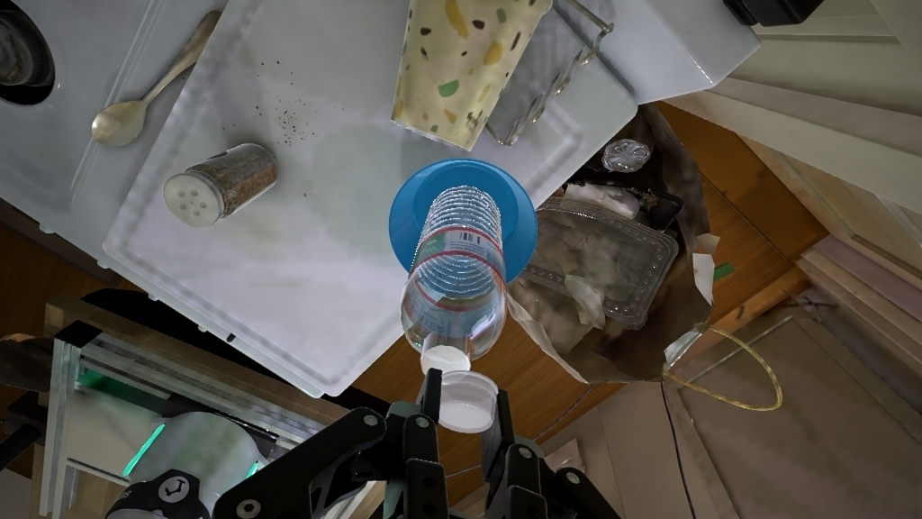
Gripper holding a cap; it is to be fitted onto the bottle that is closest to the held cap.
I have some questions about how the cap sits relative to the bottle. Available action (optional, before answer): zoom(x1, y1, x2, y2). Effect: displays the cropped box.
zoom(360, 270, 550, 460)
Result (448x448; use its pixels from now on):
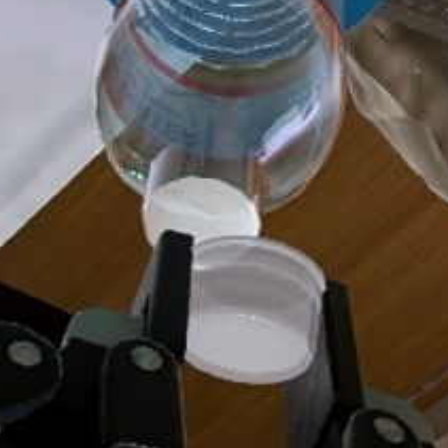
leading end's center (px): (252, 277)
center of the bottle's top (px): (200, 224)
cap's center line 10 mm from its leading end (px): (245, 325)
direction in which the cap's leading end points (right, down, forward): [0.14, -0.66, 0.74]
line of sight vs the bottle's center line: 42 deg
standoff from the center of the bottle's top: 14 mm
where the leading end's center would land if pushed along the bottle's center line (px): (256, 227)
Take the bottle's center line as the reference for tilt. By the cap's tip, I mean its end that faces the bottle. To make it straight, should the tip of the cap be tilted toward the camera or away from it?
The tip should be tilted 15° away from the camera.
